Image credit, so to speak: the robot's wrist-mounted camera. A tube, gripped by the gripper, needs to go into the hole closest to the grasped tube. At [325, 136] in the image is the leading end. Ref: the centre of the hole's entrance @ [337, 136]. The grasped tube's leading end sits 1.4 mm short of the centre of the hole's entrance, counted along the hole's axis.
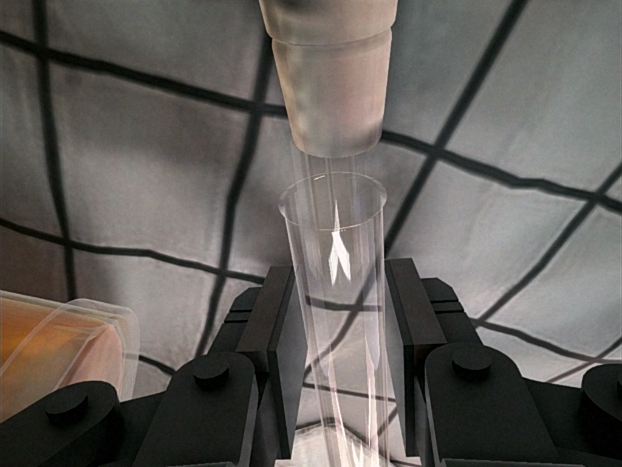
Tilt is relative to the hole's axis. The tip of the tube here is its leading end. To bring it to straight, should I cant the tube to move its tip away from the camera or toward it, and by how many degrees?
Tip toward the camera, 4.9°

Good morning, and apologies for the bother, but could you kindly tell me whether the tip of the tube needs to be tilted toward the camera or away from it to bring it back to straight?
Toward

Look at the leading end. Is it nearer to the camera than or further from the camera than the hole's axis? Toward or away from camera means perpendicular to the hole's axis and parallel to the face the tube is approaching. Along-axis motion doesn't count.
Further

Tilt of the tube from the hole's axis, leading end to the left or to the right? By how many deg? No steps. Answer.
1.2° left

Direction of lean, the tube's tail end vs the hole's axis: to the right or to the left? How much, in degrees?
1.2° right
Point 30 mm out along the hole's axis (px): [345, 264]
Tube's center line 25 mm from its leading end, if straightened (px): [334, 242]
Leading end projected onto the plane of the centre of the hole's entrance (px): [325, 129]
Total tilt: 5.1°
